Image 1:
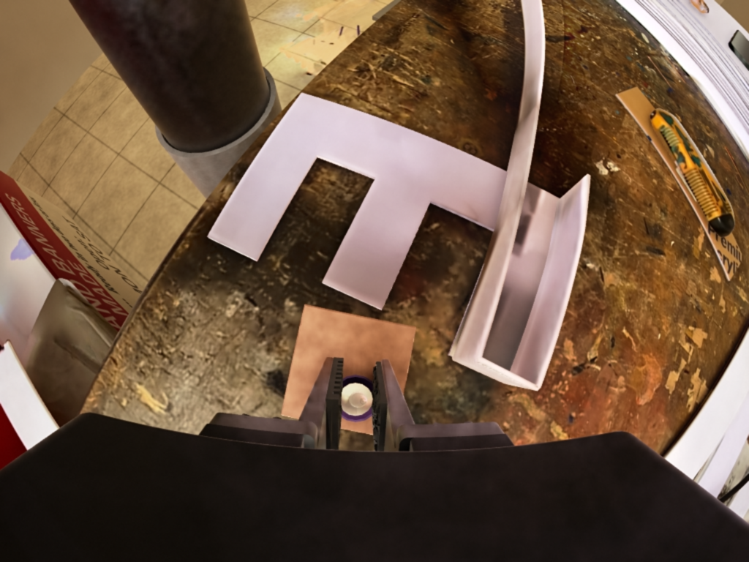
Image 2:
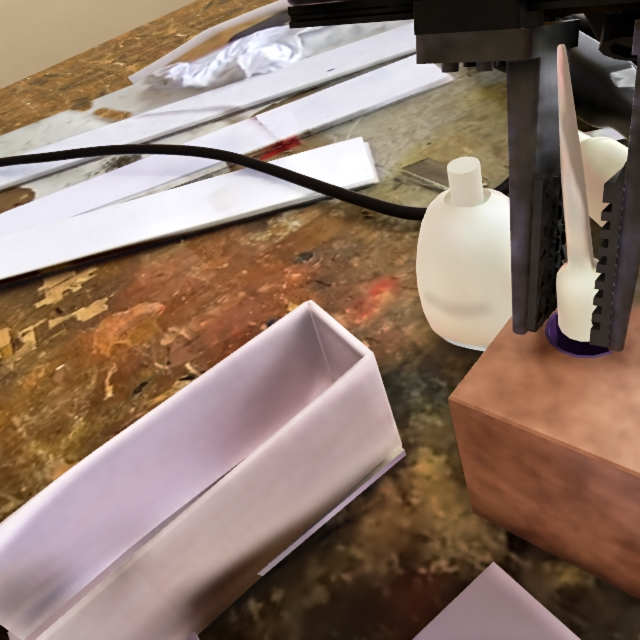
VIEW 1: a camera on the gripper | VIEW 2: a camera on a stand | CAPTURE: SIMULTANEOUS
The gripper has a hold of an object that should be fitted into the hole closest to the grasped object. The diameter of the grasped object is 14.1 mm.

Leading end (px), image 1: (355, 399)
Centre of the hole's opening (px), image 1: (355, 398)
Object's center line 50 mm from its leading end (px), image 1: (359, 400)
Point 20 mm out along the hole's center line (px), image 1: (355, 403)
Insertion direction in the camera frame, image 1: [-0.05, 0.22, 0.97]
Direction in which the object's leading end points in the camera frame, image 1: [-0.07, 0.31, 0.95]
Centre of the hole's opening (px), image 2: (586, 329)
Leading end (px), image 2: (586, 320)
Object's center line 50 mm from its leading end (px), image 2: (572, 167)
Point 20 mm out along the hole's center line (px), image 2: (585, 272)
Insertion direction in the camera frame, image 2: [0.26, 0.72, 0.65]
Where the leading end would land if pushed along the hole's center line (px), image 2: (587, 329)
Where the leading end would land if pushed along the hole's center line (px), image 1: (355, 398)

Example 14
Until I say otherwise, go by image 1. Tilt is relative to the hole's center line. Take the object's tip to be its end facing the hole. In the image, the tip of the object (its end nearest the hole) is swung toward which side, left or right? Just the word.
left

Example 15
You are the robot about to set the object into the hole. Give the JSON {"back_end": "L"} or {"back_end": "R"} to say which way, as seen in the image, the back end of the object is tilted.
{"back_end": "R"}

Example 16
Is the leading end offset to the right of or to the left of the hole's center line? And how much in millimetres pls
Left, 0.1 mm

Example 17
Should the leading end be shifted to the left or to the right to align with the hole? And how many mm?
Right, 0.1 mm

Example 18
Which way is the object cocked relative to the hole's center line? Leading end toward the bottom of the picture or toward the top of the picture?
Down

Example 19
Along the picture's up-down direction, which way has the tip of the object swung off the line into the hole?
Downward
